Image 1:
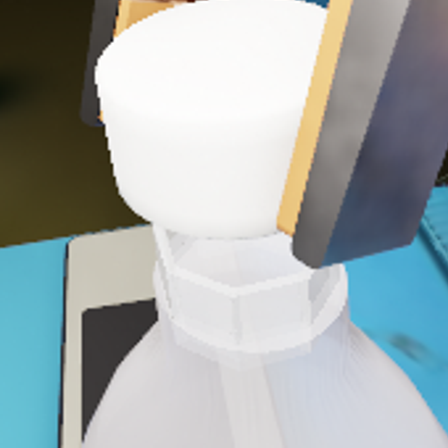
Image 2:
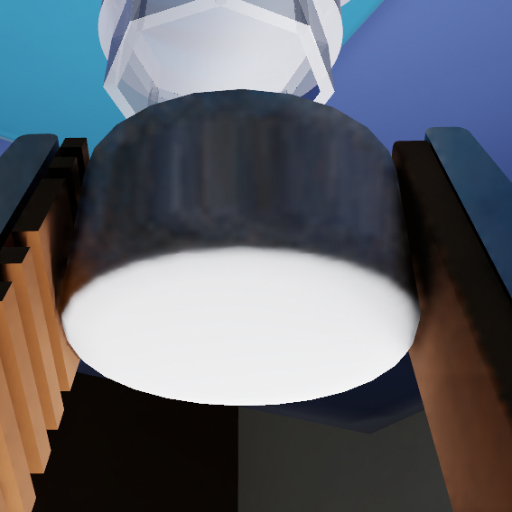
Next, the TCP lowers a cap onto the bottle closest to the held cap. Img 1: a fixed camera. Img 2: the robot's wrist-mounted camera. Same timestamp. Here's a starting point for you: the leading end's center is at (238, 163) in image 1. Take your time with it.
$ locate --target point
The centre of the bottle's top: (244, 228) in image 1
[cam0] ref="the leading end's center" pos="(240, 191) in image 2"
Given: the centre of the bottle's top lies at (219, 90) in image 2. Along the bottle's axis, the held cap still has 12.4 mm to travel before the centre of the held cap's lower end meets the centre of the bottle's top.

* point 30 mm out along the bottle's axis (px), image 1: (224, 22)
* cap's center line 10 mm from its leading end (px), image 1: (231, 92)
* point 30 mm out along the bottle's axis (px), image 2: (211, 355)
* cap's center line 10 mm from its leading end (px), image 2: (239, 282)
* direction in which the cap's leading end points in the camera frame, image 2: [0.01, -0.78, 0.63]
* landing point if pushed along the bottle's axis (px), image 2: (241, 100)
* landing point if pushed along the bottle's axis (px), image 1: (246, 242)

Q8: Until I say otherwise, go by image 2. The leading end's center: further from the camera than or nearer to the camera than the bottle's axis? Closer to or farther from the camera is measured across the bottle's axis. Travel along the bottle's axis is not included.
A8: further

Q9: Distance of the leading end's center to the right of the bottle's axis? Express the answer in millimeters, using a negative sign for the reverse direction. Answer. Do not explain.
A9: +2.3

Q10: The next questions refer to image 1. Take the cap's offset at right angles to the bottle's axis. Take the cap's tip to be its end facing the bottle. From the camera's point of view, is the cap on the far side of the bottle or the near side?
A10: The near side

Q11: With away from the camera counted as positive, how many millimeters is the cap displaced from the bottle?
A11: -2.8 mm
